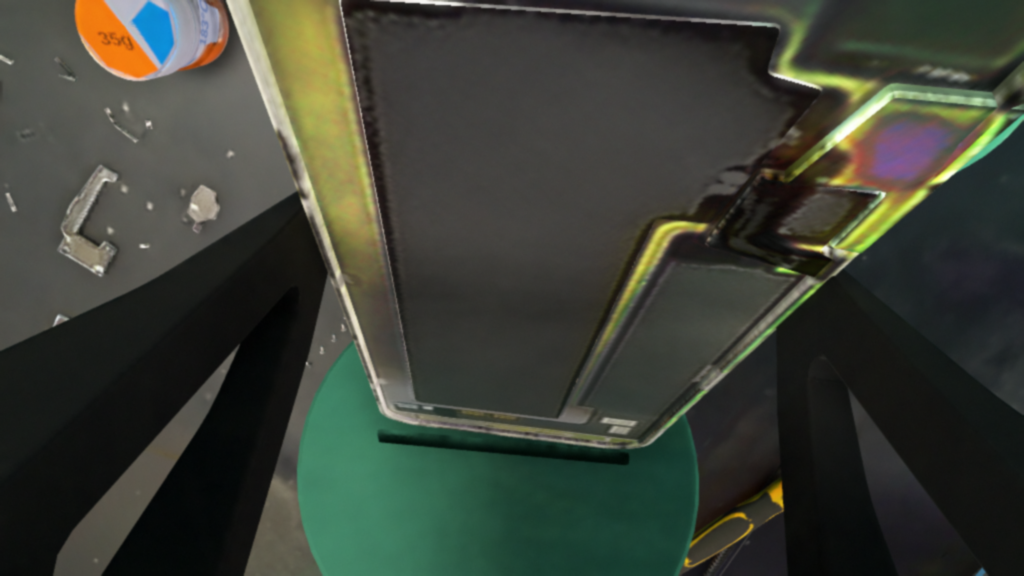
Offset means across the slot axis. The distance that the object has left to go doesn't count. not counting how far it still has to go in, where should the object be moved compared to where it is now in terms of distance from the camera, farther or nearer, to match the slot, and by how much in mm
nearer, 1 mm
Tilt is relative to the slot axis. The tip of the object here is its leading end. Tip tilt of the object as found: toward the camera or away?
As found, the tip is tilted 6° away from the camera.
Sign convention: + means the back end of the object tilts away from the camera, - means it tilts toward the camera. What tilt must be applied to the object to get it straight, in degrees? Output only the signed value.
+6
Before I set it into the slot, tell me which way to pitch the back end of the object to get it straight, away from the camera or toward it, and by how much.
Away from the camera by 6°
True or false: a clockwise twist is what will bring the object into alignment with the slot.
False
